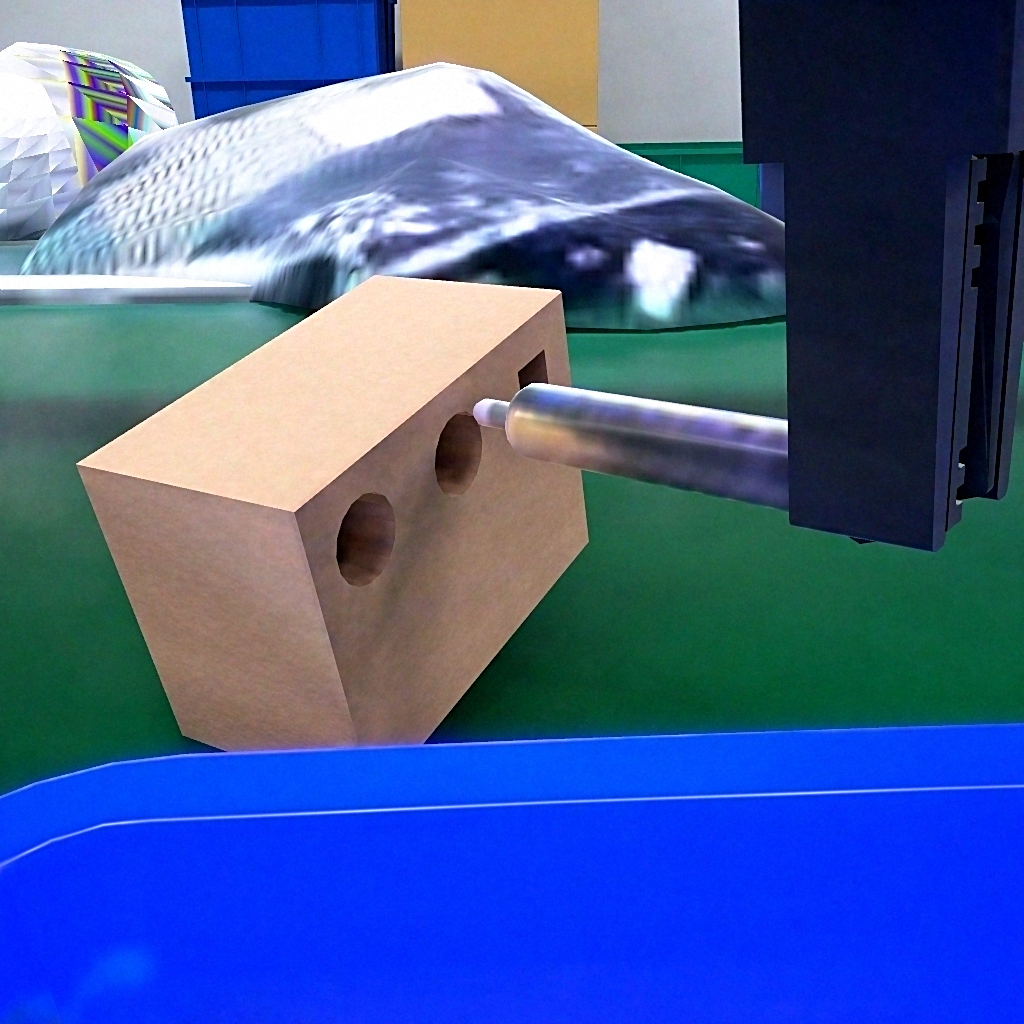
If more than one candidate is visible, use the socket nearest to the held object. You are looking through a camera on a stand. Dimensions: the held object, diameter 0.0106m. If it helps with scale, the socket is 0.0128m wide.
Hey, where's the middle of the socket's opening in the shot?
(459,454)
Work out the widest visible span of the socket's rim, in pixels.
86 px
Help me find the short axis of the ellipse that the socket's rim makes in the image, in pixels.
45 px
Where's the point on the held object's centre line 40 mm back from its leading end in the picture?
(718,453)
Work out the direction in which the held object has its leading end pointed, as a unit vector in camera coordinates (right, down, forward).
[-0.76, -0.19, 0.62]
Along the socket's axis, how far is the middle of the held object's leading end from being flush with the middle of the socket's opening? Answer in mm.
2.2 mm
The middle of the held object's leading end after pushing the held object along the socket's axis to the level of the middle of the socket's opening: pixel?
(466,409)
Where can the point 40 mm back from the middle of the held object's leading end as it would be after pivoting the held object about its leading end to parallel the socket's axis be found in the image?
(740,449)
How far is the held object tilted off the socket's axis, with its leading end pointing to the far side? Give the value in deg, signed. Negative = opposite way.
10
